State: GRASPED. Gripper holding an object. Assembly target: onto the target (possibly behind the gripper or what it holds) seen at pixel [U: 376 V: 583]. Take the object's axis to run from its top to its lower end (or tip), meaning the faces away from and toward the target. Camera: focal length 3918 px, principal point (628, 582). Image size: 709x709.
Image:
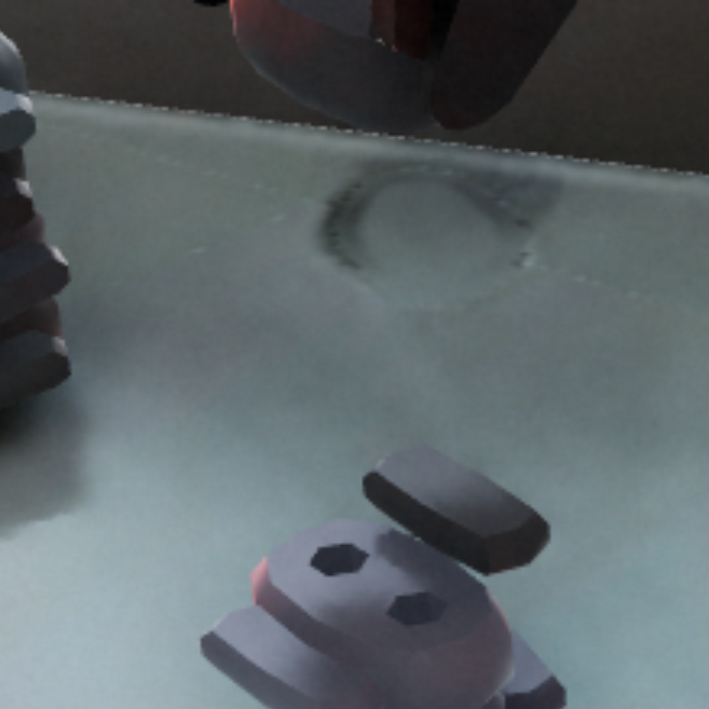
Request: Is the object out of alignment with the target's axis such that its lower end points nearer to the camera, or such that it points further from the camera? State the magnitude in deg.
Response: Further, 1 deg
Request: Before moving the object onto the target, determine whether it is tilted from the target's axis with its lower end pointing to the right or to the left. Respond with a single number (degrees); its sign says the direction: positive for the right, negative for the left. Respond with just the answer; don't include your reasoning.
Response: 0
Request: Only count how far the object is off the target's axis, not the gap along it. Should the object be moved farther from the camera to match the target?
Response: No
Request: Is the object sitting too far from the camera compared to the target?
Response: Yes
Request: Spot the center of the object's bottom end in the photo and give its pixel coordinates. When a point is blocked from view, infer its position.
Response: (368, 74)
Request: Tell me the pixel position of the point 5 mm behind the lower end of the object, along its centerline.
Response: (363, 11)
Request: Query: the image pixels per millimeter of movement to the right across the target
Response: 13.7
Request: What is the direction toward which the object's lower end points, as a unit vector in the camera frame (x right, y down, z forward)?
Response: [0.03, 0.81, 0.58]
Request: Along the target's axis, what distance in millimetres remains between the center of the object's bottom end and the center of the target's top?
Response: 35 mm
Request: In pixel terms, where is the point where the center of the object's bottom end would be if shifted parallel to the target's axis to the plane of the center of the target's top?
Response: (401, 486)
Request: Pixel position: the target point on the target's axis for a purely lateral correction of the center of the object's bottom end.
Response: (340, 162)
